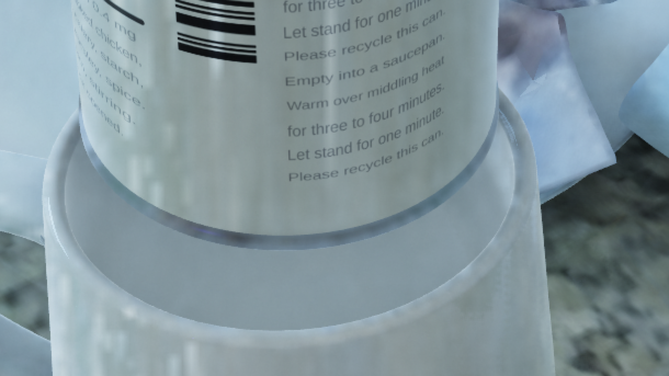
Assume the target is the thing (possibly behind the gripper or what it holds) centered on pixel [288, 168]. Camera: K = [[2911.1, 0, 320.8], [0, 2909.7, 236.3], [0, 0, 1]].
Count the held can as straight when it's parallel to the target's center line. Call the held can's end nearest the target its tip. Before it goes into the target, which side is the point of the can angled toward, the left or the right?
It's angled toward the left.
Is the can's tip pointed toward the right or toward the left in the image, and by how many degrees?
Toward the left, 2°
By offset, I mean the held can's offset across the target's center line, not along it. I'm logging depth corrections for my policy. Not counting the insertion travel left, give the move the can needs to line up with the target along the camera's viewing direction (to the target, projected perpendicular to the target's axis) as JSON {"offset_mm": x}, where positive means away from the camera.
{"offset_mm": -7.2}
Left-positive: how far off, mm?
-0.9 mm
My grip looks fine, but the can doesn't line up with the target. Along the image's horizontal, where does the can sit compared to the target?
To the right of it.
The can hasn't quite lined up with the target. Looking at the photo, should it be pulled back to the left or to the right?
It should be pulled back to the left.
